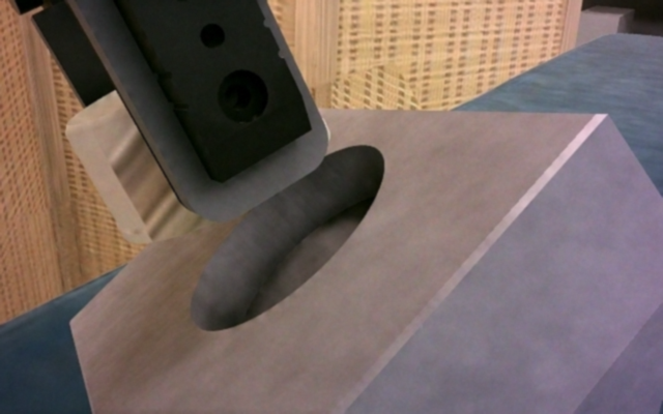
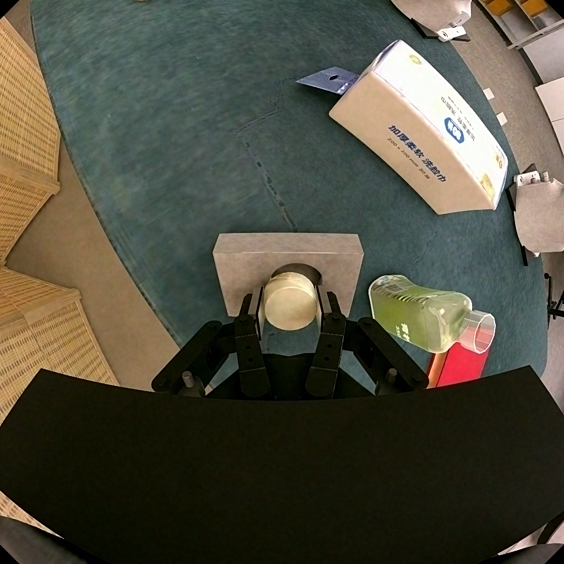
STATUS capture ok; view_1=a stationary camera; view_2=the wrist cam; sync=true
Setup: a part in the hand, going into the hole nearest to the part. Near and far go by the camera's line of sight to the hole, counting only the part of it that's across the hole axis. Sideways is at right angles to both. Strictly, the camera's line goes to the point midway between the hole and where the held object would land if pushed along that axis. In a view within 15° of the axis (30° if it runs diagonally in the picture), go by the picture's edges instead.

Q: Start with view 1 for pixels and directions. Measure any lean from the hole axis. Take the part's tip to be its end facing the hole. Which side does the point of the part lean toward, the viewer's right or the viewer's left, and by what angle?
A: The viewer's left, 15°

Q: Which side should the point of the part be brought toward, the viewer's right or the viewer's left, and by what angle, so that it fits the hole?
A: The viewer's right, 15°

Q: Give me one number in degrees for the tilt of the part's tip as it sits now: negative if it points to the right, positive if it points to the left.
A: +15°

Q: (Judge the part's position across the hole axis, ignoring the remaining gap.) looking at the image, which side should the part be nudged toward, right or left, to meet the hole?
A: right

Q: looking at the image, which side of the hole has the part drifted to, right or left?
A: left

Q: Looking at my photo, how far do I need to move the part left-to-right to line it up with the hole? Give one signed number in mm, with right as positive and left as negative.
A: +0.9 mm

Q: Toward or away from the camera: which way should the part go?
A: Toward the camera
